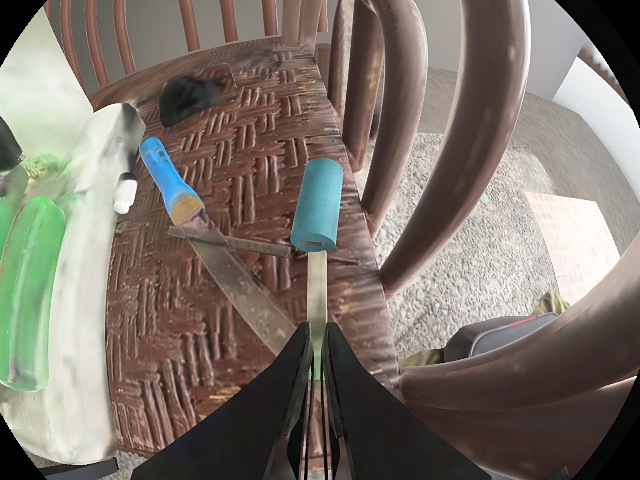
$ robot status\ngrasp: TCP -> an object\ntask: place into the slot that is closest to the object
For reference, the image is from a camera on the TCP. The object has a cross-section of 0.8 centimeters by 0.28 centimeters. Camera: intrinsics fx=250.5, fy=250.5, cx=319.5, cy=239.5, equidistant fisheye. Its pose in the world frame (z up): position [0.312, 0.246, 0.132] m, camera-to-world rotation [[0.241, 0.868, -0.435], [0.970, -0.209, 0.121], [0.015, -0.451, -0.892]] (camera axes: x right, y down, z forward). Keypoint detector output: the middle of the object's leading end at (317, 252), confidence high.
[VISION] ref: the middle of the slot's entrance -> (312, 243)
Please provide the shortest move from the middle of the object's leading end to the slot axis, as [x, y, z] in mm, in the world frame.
[-1.0, -2.5, 2.3]
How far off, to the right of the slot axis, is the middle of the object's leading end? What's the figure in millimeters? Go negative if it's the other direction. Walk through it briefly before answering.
Leading end at (317, 252), slot at (312, 243)
Gap along the axis ≈ 3.1 mm
Pushed straight in, it lands at (318, 246)
Its miss has a component of 6.1 px to the right
Scale that way ≈ 2.18 px/mm
Offset = 6.1 / 2.18 = 2.8 mm
Answer: 2.8
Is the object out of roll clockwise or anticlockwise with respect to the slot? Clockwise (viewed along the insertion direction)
anticlockwise
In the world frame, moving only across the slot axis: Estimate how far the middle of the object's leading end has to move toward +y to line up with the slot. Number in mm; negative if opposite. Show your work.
Move to the right ≈ -2.8 mm, along [0.36, 0.93, -0.07]
Move further from the camera ≈ -2.1 mm, along [-0.02, -0.06, -1.00]
y: -2.8 × 0.93 + -2.1 × -0.06 = -2.5 mm
Answer: -2.5
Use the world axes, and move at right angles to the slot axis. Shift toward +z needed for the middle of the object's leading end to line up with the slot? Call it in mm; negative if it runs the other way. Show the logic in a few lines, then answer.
Move to the right ≈ -2.8 mm, along [0.36, 0.93, -0.07]
Move further from the camera ≈ -2.1 mm, along [-0.02, -0.06, -1.00]
z: -2.8 × -0.07 + -2.1 × -1.0 = 2.3 mm
Answer: 2.3
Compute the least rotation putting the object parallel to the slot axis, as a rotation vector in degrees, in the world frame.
[0, 0, -7]
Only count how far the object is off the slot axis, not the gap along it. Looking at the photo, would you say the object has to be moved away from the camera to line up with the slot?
No
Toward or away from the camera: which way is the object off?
Away from the camera
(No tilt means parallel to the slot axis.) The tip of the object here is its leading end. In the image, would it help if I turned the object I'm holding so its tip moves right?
Yes
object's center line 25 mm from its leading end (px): (317, 306)
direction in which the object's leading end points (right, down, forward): [0.00, -0.90, 0.45]
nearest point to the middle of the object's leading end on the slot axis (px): (311, 249)
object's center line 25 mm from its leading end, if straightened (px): (309, 305)
